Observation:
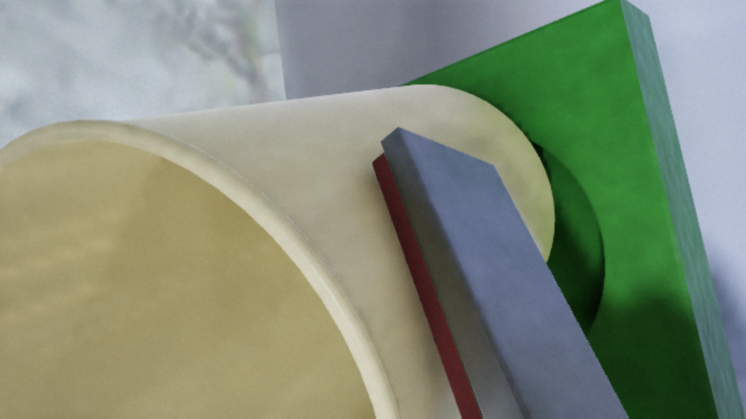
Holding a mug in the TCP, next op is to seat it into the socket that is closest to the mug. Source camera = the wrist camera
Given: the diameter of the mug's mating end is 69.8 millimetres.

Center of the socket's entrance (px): (476, 259)
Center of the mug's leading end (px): (429, 210)
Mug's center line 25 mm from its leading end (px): (389, 238)
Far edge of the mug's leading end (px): (326, 224)
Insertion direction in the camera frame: [0.62, 0.00, 0.78]
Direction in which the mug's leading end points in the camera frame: [0.45, -0.27, 0.85]
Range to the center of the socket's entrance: 18.9 cm
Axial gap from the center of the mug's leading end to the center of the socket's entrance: 10.6 mm
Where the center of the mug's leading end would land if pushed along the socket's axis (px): (450, 209)
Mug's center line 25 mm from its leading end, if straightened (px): (371, 210)
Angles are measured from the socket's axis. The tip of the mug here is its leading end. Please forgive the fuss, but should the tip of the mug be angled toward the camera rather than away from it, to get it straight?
Yes
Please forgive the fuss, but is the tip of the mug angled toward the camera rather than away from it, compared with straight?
No
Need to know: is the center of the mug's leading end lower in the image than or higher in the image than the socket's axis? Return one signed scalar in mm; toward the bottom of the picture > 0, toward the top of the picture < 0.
-14.3
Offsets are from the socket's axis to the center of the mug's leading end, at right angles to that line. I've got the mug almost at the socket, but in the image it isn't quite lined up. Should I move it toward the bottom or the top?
bottom
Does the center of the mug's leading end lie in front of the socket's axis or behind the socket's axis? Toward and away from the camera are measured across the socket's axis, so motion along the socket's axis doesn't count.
Behind
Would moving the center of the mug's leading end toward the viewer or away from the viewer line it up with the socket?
Toward
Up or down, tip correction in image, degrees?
Down 16°
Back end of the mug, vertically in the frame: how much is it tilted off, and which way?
16°, down
